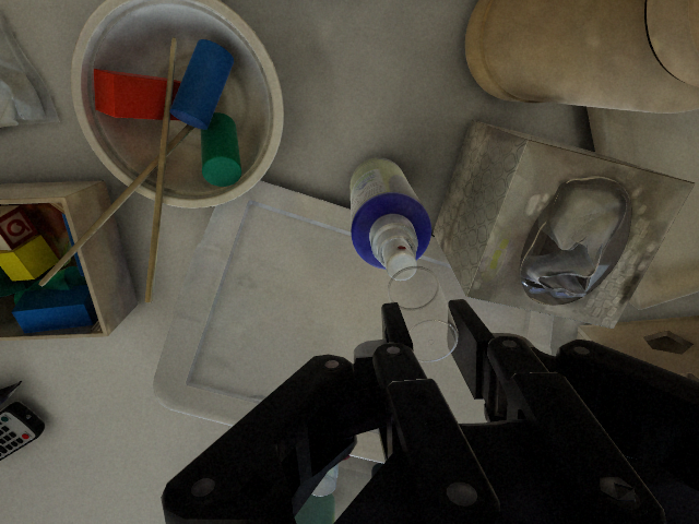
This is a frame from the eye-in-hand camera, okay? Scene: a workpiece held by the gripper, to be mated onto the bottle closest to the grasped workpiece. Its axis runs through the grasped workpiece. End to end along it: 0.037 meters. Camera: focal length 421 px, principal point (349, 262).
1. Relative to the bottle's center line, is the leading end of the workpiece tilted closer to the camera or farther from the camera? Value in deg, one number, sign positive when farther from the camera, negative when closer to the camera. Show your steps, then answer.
If it were straight, the workpiece would be seen about 28° from end-on
It's seen about 34° from end-on
Its back end leans 34 - 28 = 6° farther from the camera, so its leading end points closer to the camera
Answer: -6
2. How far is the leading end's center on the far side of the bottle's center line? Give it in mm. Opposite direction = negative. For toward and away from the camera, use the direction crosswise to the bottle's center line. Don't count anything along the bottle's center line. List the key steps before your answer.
Leading end at (413, 288), bottle at (401, 267)
Gap along the axis ≈ 29.6 mm
Pushed straight on, it lands at (404, 262)
Its miss has a component of 3.6 px closer to the camera
Scale that way ≈ 1.78 px/mm
Offset = 3.6 / 1.78 = 2.0 mm
Answer: -2.0
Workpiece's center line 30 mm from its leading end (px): (427, 330)
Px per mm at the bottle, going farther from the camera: 1.8
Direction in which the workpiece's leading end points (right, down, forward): [-0.04, -0.48, 0.88]
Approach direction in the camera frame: [0.00, -0.39, 0.92]
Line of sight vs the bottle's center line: 25°
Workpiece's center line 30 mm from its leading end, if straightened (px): (424, 324)
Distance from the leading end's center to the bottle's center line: 3.0 mm
